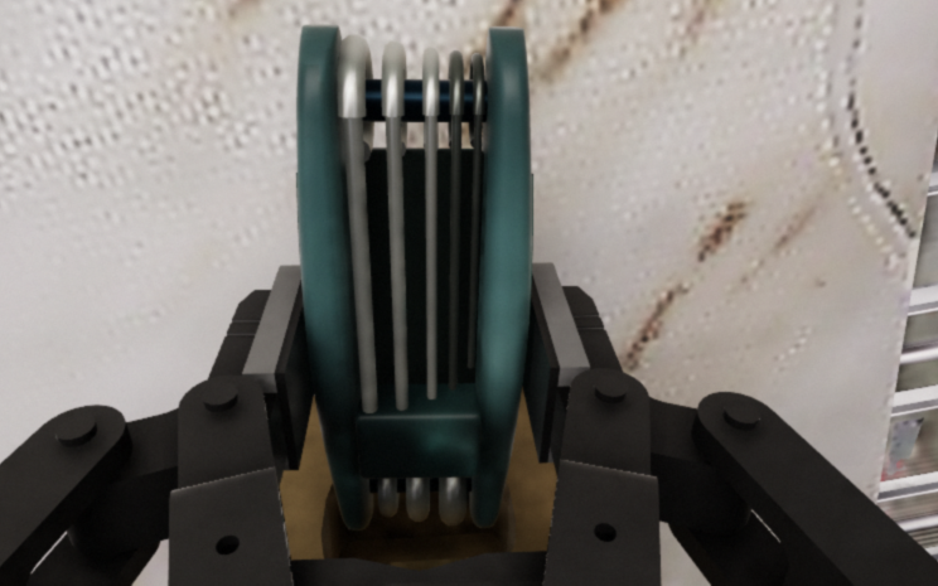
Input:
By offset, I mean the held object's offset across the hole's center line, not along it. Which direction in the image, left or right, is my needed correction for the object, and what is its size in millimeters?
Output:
Left, 0.6 mm
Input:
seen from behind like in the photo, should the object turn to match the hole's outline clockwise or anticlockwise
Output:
anticlockwise
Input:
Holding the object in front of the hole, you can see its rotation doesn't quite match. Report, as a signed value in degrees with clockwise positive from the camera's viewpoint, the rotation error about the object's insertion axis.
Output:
+2 degrees
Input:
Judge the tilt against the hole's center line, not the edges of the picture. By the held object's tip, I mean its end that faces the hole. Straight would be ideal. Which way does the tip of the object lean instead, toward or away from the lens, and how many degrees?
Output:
Away from the lens, 5°
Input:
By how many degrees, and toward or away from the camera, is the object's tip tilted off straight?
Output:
5 degrees, away from the camera.
